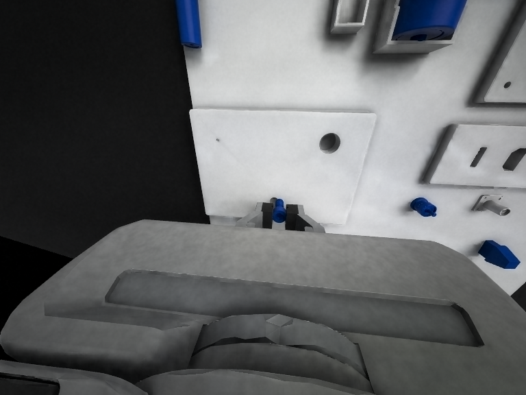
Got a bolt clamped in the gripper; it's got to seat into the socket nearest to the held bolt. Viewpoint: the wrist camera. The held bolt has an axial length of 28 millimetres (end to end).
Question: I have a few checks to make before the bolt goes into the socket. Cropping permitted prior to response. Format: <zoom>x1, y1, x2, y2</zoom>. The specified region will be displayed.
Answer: <zoom>230, 160, 330, 260</zoom>
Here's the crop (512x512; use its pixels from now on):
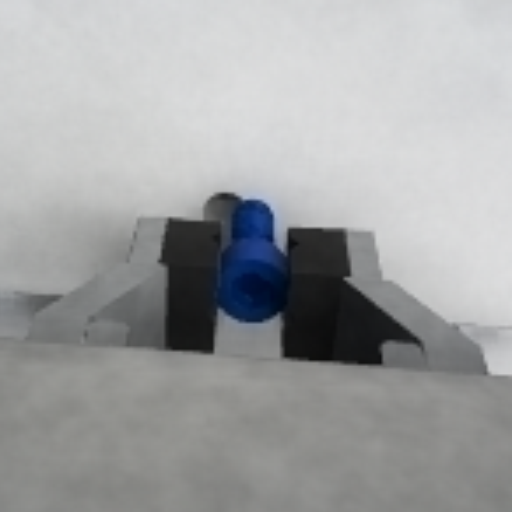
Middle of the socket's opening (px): (225, 213)
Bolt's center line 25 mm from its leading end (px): (251, 282)
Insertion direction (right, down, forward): [0.10, -0.46, 0.88]
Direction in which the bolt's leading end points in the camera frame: [0.10, -0.41, 0.91]
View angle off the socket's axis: 29.1°
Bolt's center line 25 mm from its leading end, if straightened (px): (251, 289)
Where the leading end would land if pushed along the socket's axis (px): (253, 213)

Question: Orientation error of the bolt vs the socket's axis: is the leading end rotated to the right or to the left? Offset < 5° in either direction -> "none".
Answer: none

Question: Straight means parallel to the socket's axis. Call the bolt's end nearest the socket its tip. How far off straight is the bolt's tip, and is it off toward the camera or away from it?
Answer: 3.1°, away from the camera

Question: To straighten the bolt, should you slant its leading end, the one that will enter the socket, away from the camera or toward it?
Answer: toward
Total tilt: 3.1°
